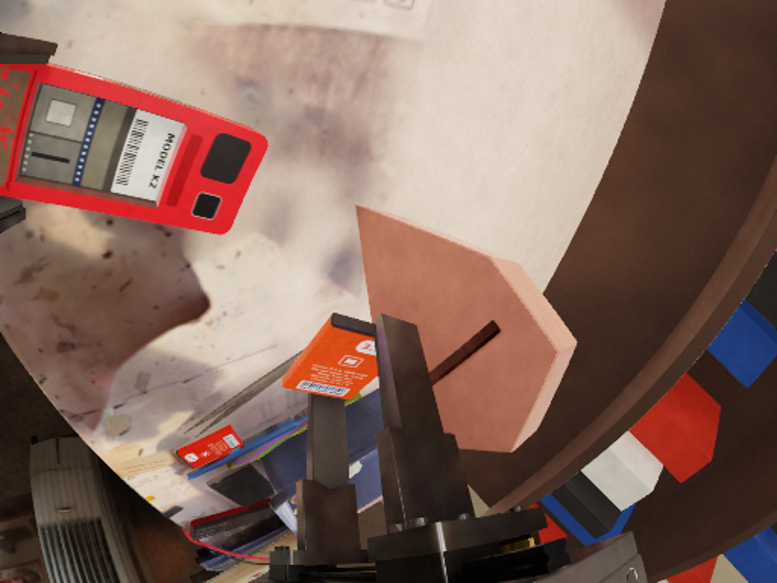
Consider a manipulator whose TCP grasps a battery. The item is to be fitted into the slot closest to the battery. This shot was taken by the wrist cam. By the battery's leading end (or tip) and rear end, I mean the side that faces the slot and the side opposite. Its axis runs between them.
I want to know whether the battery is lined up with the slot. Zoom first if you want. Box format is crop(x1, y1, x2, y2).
crop(260, 230, 590, 560)
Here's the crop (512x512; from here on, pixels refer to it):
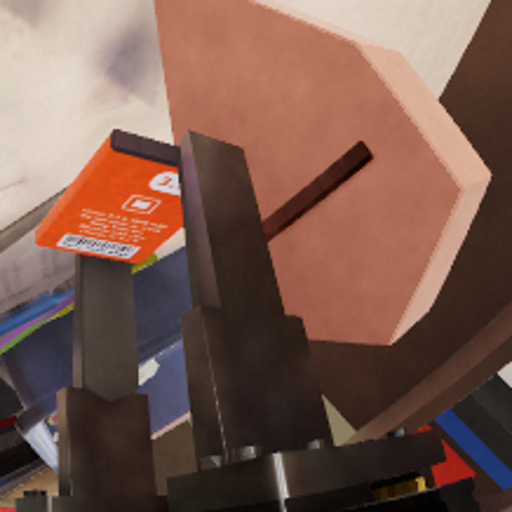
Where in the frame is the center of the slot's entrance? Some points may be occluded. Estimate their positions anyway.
x=301, y=203
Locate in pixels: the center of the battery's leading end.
x=183, y=218
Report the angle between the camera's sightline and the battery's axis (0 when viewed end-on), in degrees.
59°
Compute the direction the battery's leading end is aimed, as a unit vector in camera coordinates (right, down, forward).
[0.83, 0.28, 0.49]
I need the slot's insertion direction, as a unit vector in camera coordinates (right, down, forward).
[0.67, 0.01, 0.74]
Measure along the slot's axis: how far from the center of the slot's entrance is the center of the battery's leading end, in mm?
24.9 mm
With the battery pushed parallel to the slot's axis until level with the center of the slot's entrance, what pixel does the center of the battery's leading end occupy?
x=239, y=206
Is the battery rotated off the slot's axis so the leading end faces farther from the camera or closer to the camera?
Closer
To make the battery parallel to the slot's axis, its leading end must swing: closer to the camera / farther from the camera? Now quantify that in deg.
Farther, 12°
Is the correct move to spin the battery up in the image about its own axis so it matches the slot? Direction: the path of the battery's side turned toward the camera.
Yes
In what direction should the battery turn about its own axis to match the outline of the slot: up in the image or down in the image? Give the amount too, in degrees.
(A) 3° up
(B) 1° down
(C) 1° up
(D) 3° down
A
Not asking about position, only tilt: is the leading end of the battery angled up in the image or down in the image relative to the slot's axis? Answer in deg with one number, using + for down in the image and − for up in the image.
20
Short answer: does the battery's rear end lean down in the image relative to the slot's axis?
No
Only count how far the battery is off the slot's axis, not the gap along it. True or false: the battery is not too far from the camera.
False
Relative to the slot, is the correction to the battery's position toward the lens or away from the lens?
Toward the lens
